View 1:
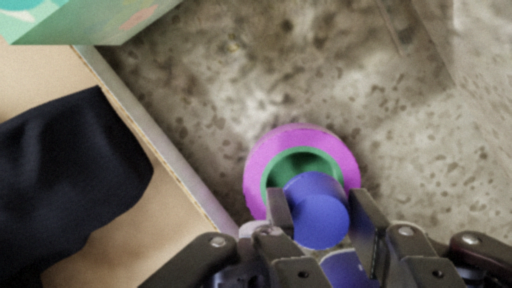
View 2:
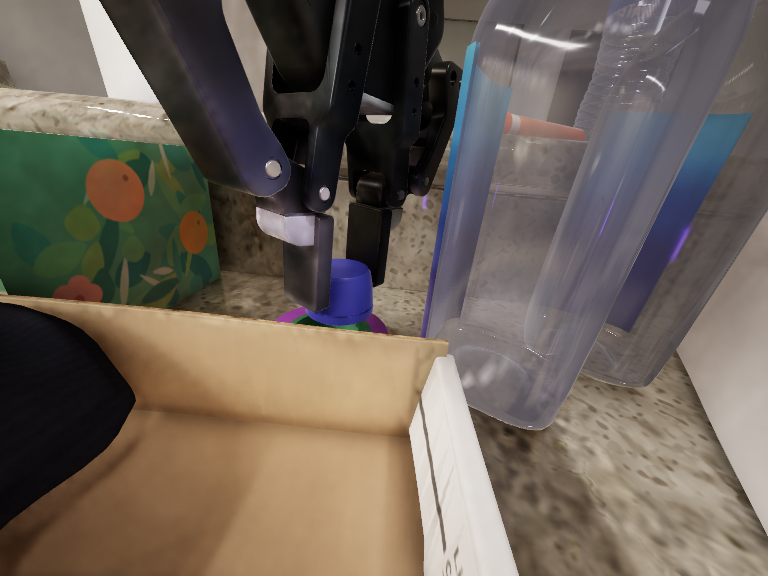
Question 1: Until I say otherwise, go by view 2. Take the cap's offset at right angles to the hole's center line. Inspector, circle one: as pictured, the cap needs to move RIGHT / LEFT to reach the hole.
Left
